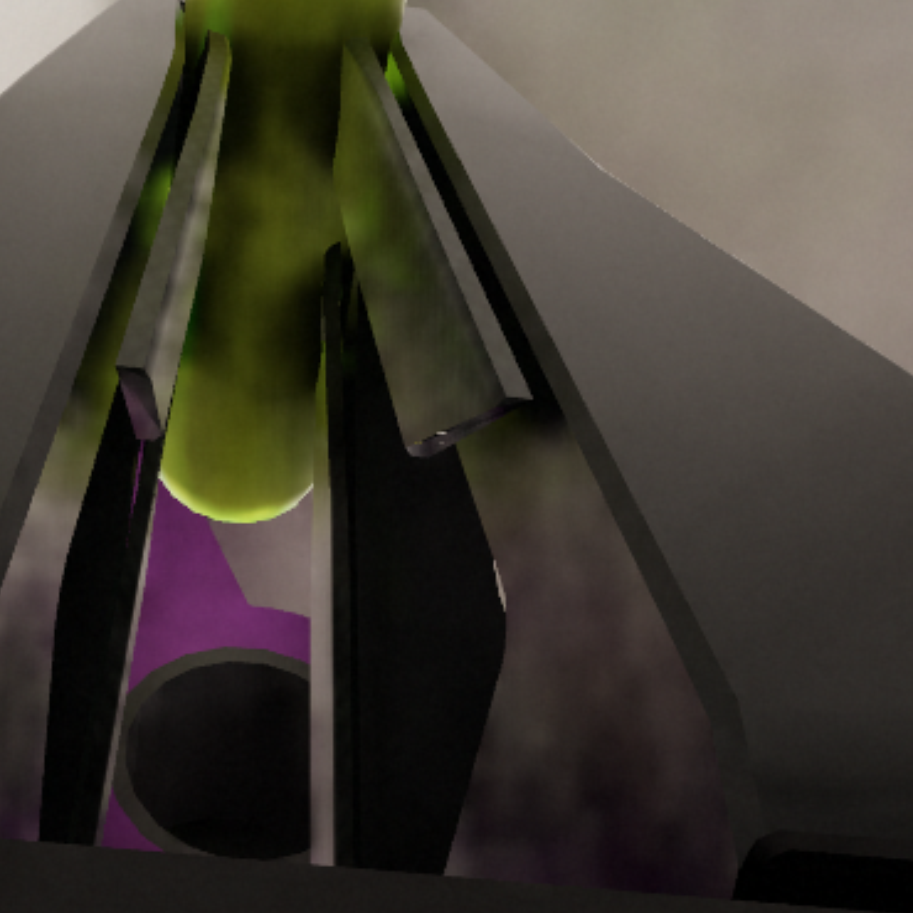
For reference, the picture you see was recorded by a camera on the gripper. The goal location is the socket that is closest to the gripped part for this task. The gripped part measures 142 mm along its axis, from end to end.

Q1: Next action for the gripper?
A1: Shift the gripped part 3.1 mm right and 6.9 mm towards the camera. Then guide it straight in.
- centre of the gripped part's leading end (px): (234, 485)
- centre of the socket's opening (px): (245, 756)
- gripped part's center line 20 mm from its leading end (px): (263, 248)
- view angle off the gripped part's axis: 46°
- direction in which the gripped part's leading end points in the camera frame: [-0.12, 0.87, 0.48]
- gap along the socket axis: 18.1 mm
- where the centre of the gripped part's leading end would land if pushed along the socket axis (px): (211, 672)
